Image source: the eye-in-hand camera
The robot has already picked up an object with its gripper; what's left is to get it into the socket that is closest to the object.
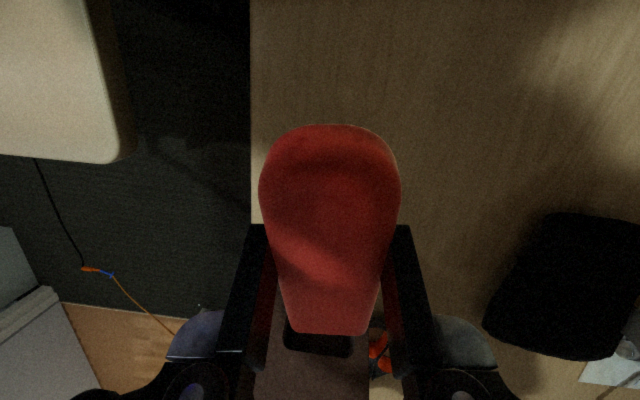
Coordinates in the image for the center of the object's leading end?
(328, 314)

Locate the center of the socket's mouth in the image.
(319, 331)

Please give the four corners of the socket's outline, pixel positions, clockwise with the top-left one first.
(288, 305), (355, 315), (354, 359), (279, 348)

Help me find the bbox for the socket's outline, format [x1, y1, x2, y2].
[279, 305, 355, 359]

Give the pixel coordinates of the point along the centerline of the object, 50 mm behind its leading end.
(328, 272)

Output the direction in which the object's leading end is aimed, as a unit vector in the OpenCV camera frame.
[0.02, 0.69, 0.72]

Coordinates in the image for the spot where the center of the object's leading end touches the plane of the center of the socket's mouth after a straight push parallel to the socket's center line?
(323, 327)

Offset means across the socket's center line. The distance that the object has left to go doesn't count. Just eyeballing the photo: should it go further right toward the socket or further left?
It should go further left.

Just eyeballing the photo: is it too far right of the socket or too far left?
It's too far right.

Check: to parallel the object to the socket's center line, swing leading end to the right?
No

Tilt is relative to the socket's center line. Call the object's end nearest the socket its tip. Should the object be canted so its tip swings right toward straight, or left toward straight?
Left

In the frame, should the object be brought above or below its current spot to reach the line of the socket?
Below

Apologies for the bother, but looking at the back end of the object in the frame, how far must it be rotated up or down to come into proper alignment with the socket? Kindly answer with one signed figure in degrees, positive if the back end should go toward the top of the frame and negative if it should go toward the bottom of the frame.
-6°

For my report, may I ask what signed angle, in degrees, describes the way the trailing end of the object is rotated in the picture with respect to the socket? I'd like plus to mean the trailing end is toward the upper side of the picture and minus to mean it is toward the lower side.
+6°

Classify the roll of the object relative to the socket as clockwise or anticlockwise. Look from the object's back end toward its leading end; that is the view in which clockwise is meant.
Anticlockwise

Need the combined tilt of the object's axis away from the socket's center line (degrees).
8°
